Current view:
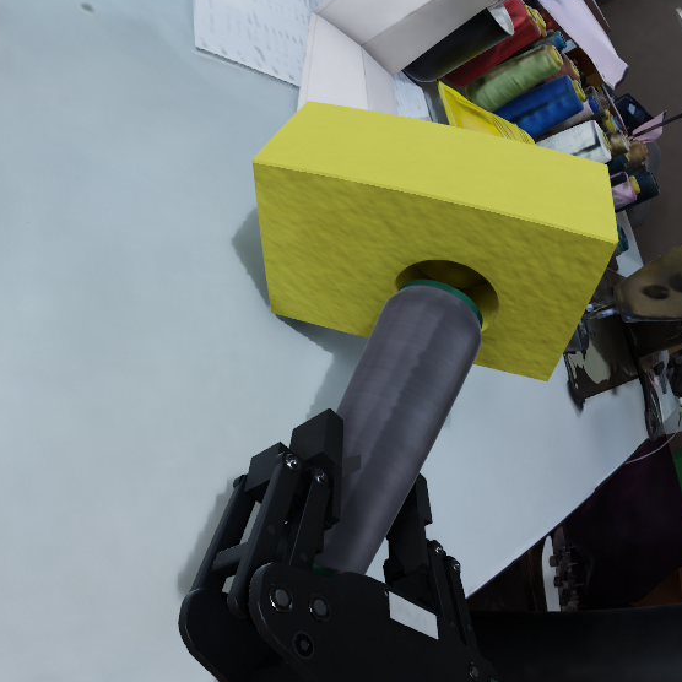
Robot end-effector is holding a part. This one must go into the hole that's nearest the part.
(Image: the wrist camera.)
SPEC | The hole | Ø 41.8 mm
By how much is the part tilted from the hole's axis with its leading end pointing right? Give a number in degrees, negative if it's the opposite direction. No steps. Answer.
8
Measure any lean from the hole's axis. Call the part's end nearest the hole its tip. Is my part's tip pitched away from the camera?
No.
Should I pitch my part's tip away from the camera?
Yes.
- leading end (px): (439, 311)
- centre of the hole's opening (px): (445, 301)
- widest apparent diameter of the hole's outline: 108 px
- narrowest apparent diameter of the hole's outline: 75 px
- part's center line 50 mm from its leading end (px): (386, 424)
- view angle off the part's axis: 55 degrees
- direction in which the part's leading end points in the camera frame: [0.38, -0.73, 0.56]
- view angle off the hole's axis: 46 degrees
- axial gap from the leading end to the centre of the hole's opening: 6.1 mm
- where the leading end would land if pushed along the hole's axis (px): (442, 300)
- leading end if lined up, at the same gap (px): (442, 312)
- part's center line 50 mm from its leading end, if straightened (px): (408, 423)
